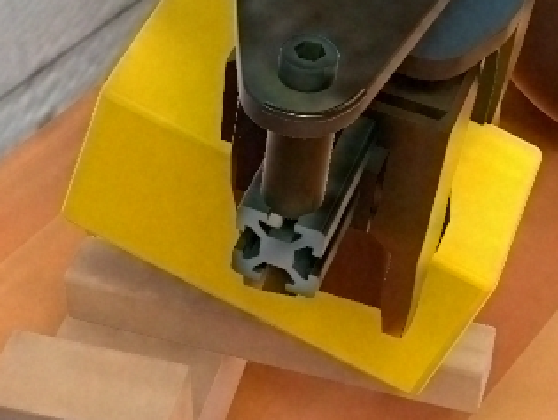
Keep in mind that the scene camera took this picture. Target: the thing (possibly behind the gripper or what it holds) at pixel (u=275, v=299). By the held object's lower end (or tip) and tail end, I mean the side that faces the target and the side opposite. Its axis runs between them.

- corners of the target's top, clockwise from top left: [86, 230], [496, 322], [481, 374], [59, 276]
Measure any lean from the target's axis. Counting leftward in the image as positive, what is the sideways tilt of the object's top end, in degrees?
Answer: -18°
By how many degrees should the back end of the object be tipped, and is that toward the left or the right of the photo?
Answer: 18°, toward the left.
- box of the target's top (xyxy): [59, 230, 496, 374]
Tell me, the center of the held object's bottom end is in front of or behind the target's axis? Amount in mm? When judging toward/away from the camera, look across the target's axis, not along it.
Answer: behind, 0.5 mm
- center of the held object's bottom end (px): [270, 242]
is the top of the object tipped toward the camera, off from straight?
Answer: yes
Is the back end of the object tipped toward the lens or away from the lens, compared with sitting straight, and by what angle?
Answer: Toward the lens, 8°
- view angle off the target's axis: 43°
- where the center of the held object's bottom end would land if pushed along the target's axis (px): [270, 296]
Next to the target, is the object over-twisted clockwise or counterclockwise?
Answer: clockwise
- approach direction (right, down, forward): [0.01, 0.74, 0.68]
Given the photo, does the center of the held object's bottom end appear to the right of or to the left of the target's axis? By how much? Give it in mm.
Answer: left, 0.7 mm
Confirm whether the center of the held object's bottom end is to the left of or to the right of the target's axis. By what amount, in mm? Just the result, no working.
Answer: left, 0.7 mm
